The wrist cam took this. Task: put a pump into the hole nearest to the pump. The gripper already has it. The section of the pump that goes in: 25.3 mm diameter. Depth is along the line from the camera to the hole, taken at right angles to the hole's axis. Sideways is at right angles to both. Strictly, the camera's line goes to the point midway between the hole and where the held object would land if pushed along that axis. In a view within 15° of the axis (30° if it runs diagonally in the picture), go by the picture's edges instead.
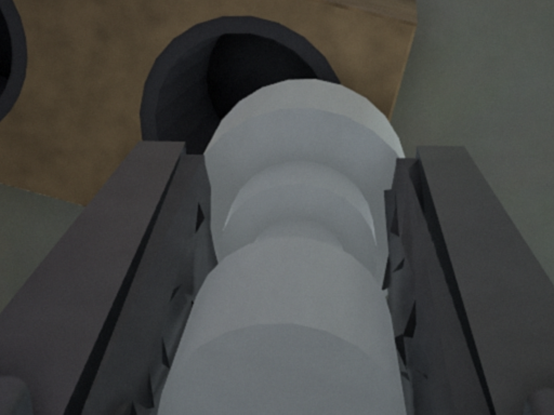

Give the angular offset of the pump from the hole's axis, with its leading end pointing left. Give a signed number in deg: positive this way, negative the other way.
5

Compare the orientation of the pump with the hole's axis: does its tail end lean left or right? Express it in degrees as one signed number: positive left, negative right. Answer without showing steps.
-5
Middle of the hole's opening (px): (242, 124)
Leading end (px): (305, 176)
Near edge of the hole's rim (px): (287, 46)
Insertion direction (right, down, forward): [0.14, -0.30, 0.94]
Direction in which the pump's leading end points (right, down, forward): [0.05, -0.32, 0.94]
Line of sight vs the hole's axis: 19 degrees
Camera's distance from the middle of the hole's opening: 11.4 cm
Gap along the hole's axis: 18 mm
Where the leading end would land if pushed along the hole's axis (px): (321, 136)
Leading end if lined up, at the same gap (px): (212, 161)
